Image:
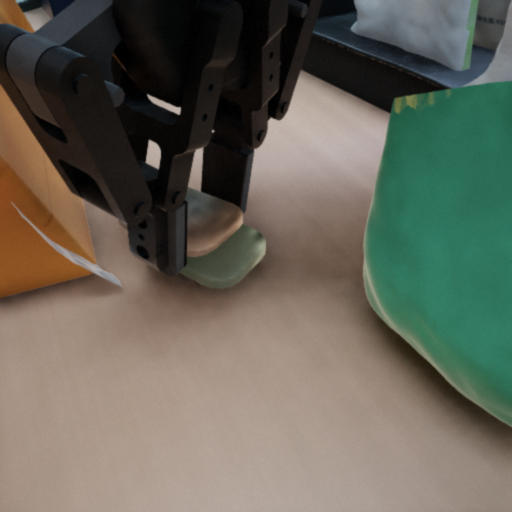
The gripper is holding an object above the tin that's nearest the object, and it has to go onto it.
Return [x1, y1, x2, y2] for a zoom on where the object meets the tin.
[60, 70, 370, 380]
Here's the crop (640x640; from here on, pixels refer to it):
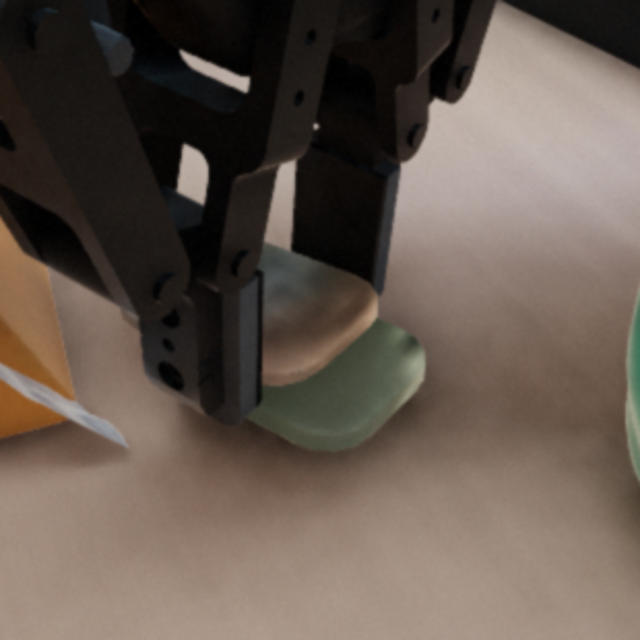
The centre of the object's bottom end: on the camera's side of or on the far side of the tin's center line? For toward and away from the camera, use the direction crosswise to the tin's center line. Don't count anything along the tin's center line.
Far side
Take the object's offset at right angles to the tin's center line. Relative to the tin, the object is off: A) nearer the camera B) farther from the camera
B
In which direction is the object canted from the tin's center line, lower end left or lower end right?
Right
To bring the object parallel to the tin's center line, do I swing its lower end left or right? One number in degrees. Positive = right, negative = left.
-3
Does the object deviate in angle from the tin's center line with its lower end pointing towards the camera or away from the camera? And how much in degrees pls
2° towards
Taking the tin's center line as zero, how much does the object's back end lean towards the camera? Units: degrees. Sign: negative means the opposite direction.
-2
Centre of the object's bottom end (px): (247, 309)
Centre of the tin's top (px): (294, 345)
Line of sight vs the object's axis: 54°
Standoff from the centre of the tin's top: 4 mm
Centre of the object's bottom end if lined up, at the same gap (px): (294, 331)
